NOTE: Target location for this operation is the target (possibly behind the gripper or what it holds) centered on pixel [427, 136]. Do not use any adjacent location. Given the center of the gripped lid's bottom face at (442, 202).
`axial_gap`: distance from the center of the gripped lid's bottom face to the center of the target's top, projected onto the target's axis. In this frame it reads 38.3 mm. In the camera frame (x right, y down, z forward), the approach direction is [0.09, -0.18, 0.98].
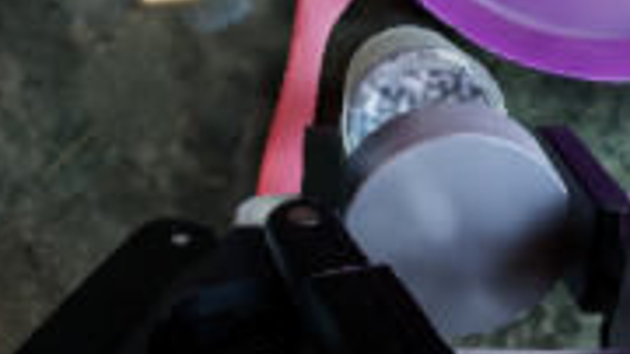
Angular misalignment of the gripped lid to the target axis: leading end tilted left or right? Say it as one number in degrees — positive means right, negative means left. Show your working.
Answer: Leading end at (442, 202)
10 mm back along its center line: (451, 228)
If it were straight, that would be at (448, 217)
The difference has a component of 4.1 px right
At about 5.46 px/mm, that's 4.1 / 5.46 = 0.8 mm
Its tail end leans asin(0.8 / 10) = 5° that way, so its leading end points left
Final answer: -5
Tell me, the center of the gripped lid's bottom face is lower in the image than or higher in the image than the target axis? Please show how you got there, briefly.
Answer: Leading end at (442, 202), target at (427, 136)
Gap along the axis ≈ 38.3 mm
Pushed straight on, it lands at (426, 158)
Its miss has a component of 21.7 px down in the image
Scale that way ≈ 4.01 px/mm
Offset = 21.7 / 4.01 = 5.4 mm
Final answer: lower
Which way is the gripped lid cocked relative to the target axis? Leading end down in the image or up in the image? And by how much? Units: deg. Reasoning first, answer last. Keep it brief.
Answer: Leading end at (442, 202)
10 mm back along its center line: (451, 228)
If it were straight, that would be at (448, 217)
The difference has a component of 11.5 px down in the image
At about 5.18 px/mm, that's 11.5 / 5.18 = 2.2 mm
Its tail end leans asin(2.2 / 10) = 13° that way, so its leading end points up in the image
Final answer: 13° up
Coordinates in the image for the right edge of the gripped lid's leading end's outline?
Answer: (551, 201)
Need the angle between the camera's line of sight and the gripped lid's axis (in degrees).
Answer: 31
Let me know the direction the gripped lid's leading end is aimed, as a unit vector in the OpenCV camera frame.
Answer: [0.01, -0.40, 0.92]
